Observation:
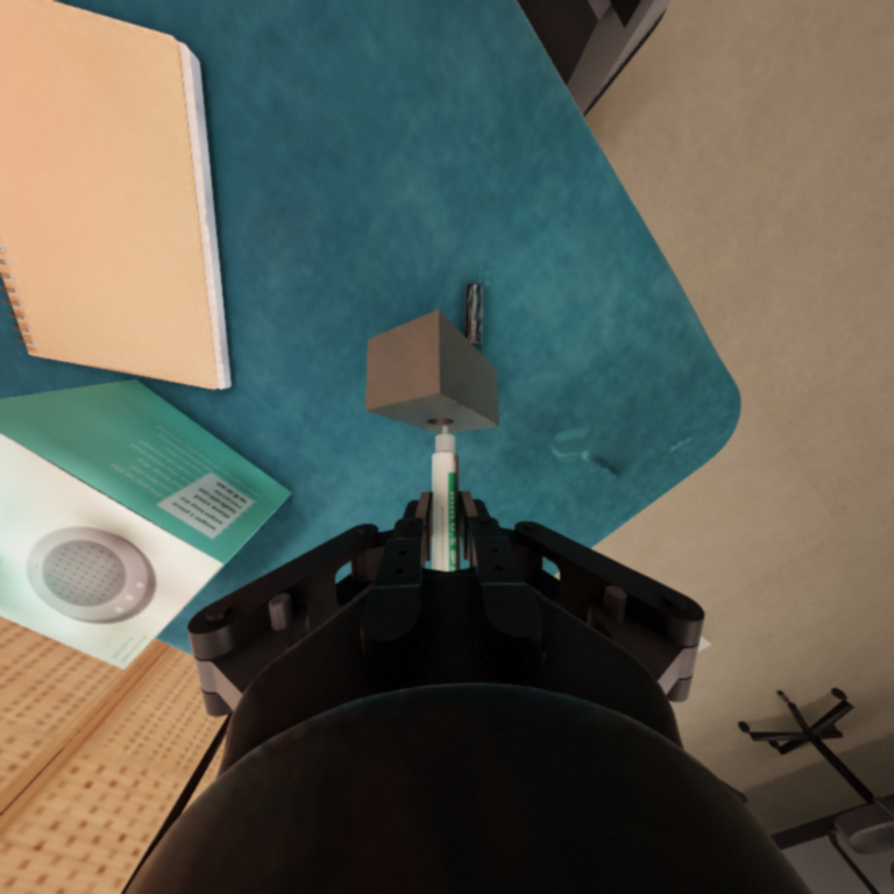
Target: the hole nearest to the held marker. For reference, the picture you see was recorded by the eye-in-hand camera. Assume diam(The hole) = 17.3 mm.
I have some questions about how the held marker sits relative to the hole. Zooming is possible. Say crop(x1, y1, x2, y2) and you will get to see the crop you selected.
crop(360, 380, 510, 530)
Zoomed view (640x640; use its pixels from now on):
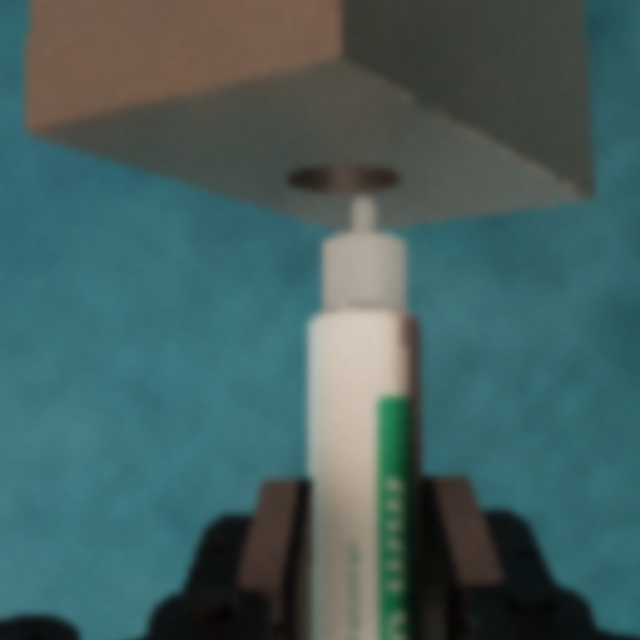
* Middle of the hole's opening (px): [344, 179]
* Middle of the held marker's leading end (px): [363, 196]
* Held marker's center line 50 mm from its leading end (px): [366, 536]
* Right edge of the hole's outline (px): [400, 179]
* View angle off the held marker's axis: 71 deg
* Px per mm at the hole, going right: 6.5
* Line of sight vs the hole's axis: 76 deg
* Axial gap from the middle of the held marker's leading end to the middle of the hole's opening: 3.2 mm
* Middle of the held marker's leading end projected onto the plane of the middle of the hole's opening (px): [363, 176]
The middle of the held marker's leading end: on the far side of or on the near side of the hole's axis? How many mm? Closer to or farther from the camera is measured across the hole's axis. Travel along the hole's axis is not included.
Can't tell exactly from this view: probably between 8.0 mm to the near side and 5.0 mm to the far side. A closer look or another angle would help.
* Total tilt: 5 deg
